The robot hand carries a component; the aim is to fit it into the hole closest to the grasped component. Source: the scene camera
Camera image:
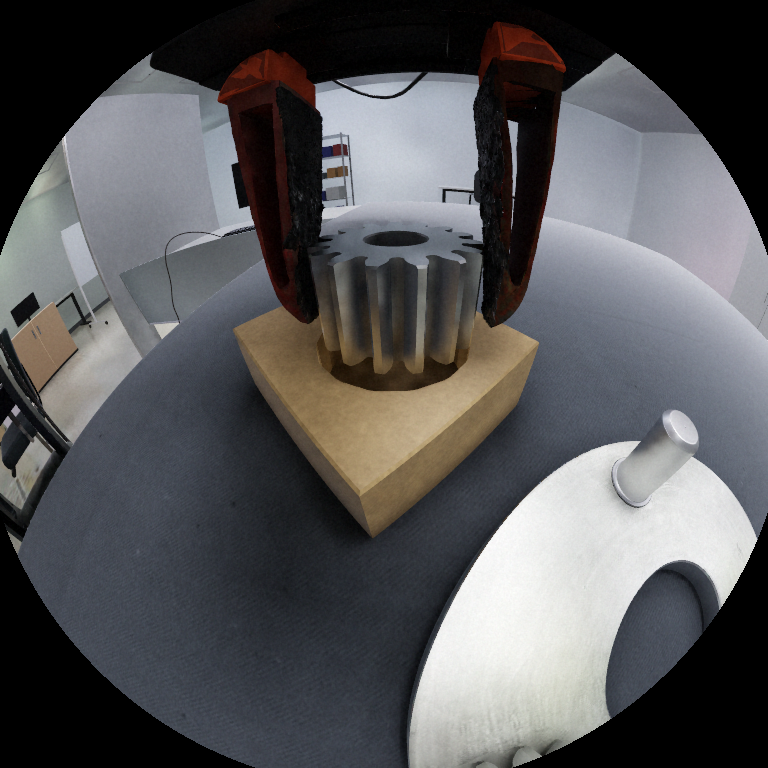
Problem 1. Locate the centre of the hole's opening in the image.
(393, 337)

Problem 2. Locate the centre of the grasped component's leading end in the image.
(397, 325)

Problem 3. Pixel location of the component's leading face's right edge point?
(470, 325)

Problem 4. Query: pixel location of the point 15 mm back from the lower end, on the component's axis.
(396, 276)

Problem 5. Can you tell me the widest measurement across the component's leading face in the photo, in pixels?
148

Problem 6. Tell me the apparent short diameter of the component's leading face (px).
82

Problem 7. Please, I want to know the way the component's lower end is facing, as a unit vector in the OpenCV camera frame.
[0.04, 0.72, 0.70]

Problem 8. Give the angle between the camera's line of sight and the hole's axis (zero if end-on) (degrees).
57

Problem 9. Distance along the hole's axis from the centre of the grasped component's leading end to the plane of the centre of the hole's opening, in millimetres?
2.1 mm

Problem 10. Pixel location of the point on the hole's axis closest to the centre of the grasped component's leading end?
(392, 331)

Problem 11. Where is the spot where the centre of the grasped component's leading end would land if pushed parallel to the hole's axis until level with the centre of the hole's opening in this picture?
(397, 331)

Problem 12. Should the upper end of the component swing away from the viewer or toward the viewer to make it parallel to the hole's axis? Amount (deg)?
1° away

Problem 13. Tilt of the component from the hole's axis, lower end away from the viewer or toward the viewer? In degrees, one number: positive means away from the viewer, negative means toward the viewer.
1

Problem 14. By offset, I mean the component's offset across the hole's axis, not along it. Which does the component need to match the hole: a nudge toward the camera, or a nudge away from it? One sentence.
It needs a nudge toward the camera.

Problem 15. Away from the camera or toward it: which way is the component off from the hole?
away
